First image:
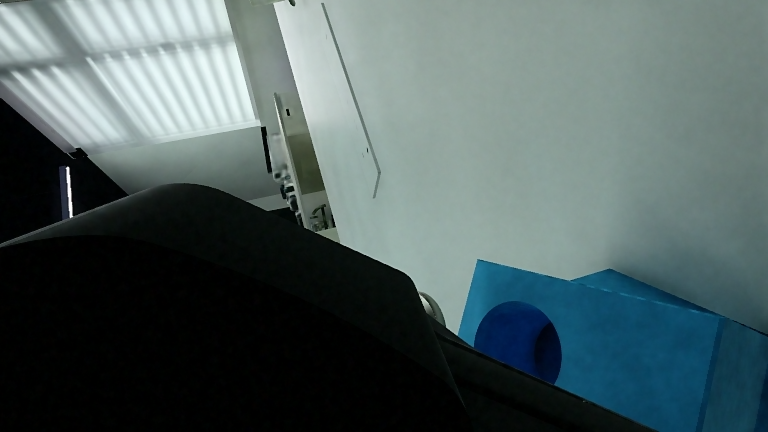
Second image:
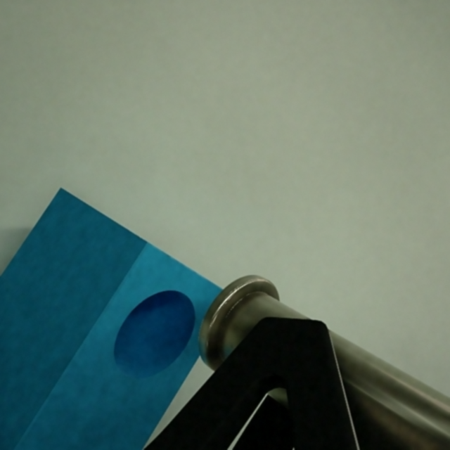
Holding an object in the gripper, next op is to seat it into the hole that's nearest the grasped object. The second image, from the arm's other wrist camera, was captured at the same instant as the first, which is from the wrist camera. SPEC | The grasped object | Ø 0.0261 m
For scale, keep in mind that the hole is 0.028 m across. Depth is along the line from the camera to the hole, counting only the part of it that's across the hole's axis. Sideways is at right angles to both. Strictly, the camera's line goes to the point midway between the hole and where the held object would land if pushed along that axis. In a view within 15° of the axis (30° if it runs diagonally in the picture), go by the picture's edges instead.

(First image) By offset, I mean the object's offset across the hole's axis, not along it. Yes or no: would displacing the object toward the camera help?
Yes
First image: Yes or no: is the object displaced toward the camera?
No
